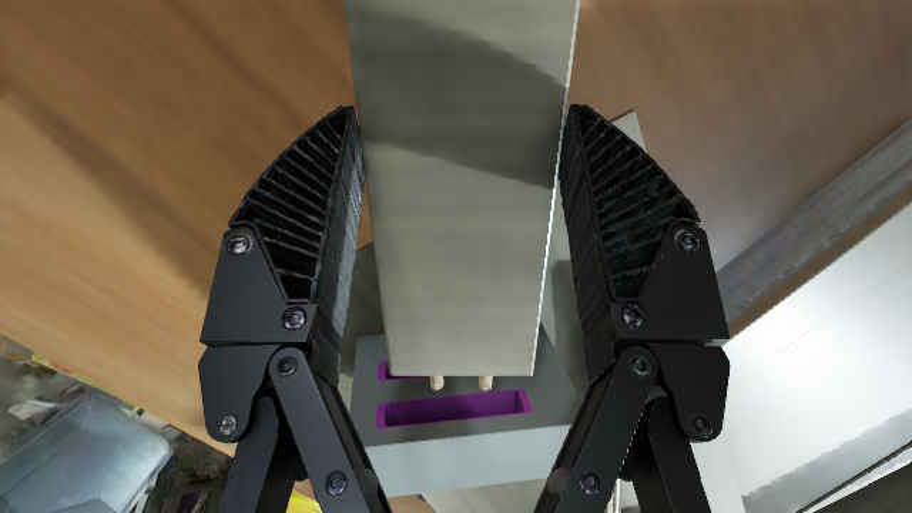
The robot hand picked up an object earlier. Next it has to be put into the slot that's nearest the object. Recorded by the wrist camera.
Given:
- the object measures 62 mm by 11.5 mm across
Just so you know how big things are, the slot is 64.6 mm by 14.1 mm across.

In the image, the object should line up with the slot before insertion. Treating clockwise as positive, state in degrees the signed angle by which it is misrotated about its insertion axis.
+8°

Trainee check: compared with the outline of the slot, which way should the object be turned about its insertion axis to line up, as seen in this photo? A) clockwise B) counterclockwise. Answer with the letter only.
B

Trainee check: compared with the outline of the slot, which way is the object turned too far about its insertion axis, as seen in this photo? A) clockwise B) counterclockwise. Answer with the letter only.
A

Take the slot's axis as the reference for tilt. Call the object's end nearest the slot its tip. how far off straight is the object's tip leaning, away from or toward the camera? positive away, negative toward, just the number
+6°

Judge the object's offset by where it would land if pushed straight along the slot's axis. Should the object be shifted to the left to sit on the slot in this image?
Yes

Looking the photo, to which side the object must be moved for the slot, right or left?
Left

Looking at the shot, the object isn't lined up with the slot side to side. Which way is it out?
Right
